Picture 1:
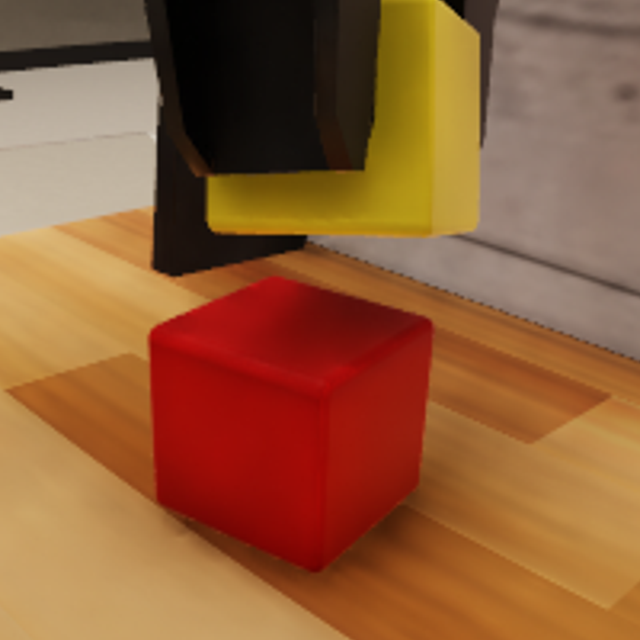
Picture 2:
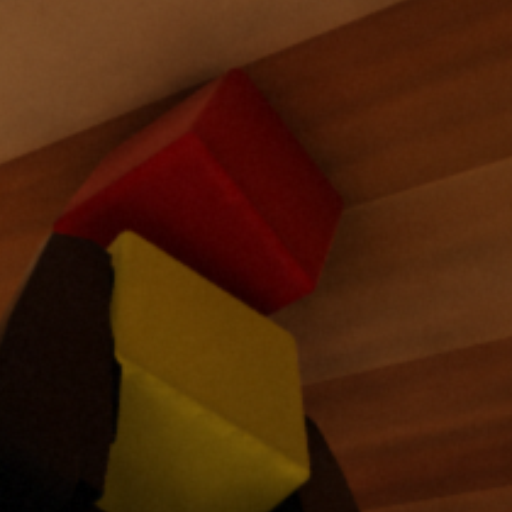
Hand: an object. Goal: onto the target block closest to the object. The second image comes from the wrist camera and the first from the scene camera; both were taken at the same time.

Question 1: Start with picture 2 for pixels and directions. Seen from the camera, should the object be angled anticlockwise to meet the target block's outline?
No
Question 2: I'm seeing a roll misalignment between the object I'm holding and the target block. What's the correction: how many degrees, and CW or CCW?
13° CW
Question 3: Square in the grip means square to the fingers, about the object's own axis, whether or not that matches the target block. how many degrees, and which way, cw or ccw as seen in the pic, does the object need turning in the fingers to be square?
6° cw
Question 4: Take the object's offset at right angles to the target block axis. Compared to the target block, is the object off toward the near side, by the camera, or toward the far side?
Toward the far side, 6.8 mm.
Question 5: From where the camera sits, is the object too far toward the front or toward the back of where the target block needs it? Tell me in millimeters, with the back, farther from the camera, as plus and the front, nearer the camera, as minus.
+6.8 mm
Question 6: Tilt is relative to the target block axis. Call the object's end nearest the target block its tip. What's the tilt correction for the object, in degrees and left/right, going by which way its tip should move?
14° right
